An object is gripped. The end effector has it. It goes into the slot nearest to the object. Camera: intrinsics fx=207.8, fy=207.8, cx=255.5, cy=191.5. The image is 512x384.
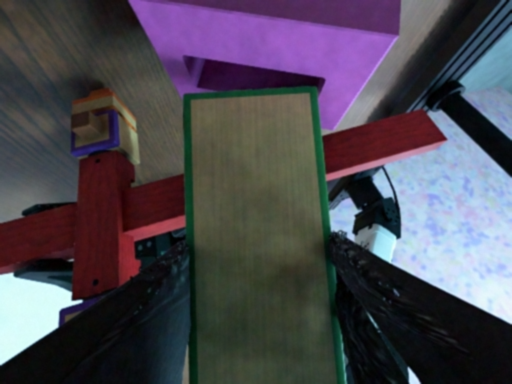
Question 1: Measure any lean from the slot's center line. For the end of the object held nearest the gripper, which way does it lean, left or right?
right
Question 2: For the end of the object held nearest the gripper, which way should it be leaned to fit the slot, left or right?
left
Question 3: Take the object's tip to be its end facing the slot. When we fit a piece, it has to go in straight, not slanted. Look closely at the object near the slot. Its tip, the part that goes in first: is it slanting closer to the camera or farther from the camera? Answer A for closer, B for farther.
A
